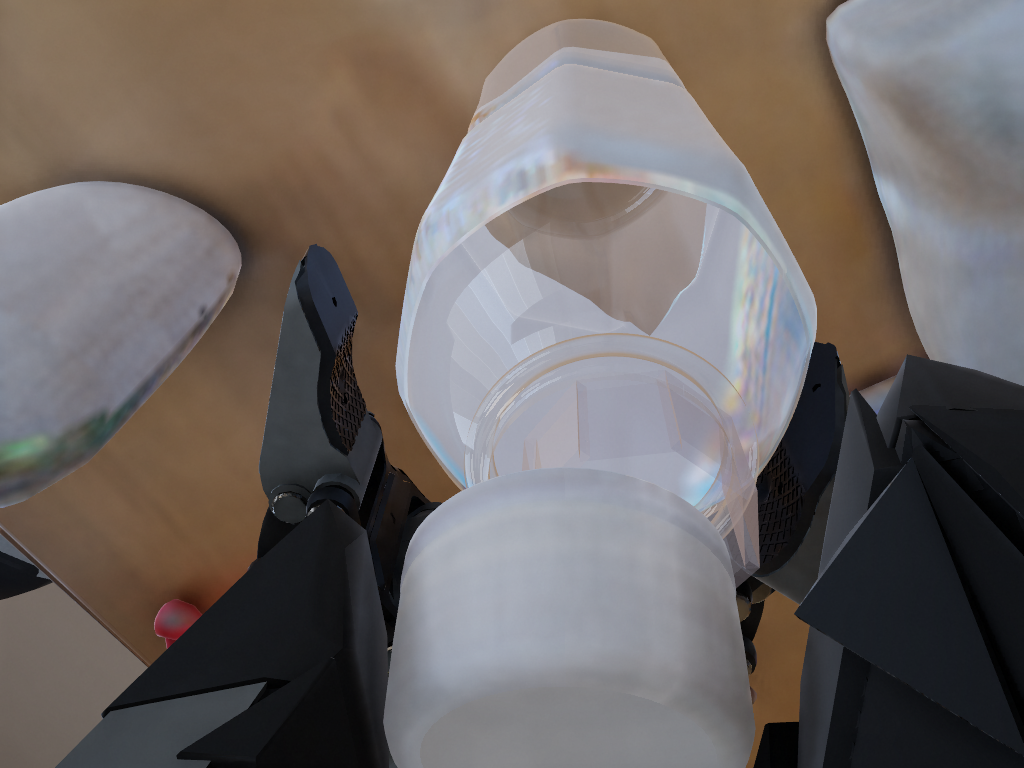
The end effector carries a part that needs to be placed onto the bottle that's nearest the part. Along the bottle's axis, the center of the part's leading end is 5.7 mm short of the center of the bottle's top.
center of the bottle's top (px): (640, 541)
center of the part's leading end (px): (565, 577)
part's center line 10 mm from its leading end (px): (566, 675)
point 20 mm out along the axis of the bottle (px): (662, 705)
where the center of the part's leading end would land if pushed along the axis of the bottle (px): (565, 538)
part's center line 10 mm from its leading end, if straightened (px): (566, 659)

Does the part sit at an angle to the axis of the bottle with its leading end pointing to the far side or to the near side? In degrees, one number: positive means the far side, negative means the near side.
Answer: -12

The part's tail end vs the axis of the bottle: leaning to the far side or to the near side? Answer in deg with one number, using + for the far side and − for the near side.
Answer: 12

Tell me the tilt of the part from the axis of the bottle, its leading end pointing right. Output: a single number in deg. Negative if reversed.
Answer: 1

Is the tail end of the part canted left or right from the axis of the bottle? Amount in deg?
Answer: left, 1°

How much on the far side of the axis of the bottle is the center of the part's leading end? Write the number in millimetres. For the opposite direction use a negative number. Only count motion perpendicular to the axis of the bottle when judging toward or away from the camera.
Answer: -0.9

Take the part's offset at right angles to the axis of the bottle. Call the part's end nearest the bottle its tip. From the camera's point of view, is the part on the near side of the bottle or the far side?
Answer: The near side.
